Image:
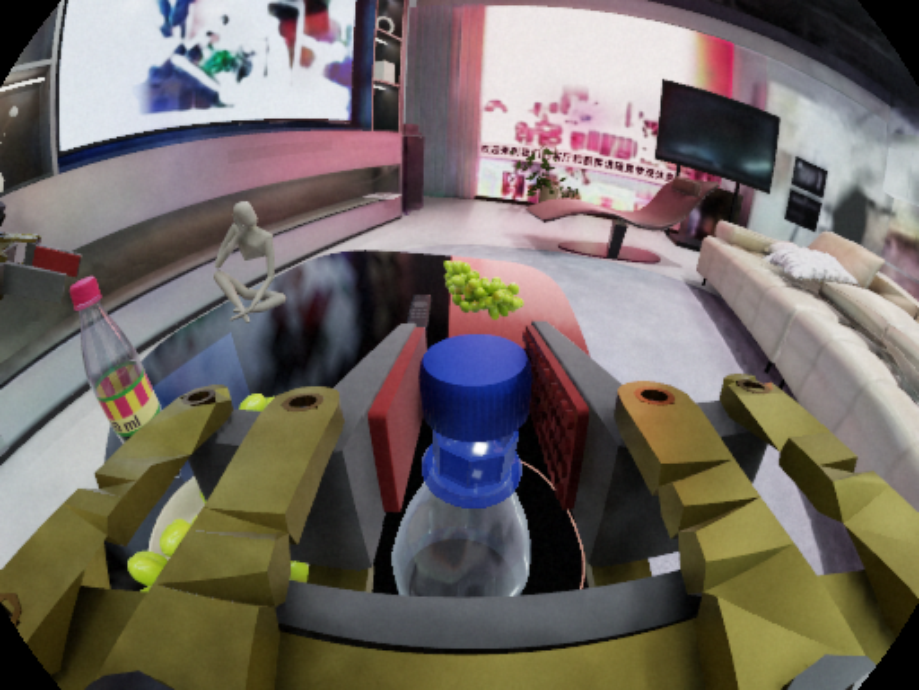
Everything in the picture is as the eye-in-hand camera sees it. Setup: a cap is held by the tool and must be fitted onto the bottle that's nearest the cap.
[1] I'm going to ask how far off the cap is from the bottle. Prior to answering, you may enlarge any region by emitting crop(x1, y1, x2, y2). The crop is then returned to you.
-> crop(400, 300, 580, 480)
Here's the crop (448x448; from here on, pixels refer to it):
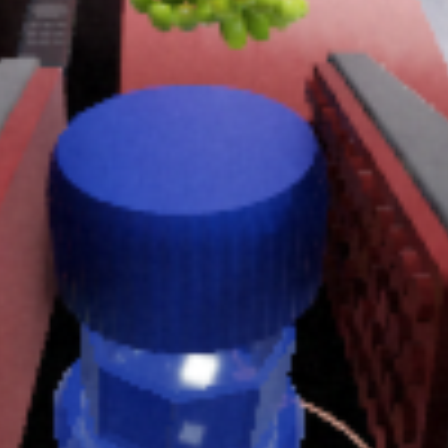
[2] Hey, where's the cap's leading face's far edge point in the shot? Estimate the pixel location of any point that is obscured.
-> [196, 192]
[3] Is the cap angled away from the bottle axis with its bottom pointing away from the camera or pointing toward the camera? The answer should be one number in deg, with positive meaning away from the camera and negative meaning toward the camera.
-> -3
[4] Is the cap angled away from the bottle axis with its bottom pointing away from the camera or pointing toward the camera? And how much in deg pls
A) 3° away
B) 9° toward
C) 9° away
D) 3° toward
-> D
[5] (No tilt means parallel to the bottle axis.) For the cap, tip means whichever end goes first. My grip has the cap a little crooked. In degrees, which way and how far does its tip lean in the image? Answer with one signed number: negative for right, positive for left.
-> -5°
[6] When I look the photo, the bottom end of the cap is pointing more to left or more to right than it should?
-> right
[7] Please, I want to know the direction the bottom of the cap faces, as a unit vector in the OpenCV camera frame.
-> [0.04, 0.89, 0.46]
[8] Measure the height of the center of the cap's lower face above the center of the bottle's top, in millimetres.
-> 6.2 mm
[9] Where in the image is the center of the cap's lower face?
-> [188, 264]
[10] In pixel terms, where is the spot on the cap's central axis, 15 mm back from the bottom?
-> [186, 149]
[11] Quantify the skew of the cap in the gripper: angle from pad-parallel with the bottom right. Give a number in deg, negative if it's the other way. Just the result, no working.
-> +1
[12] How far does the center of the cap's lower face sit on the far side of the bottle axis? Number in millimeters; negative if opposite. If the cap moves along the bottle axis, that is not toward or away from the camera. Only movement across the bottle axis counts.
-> +2.9
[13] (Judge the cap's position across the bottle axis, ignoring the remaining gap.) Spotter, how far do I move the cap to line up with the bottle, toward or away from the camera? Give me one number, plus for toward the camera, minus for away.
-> +2.9 mm
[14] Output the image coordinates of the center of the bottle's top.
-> [188, 321]
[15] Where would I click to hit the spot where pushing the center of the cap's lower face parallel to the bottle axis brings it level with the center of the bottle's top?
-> [184, 304]
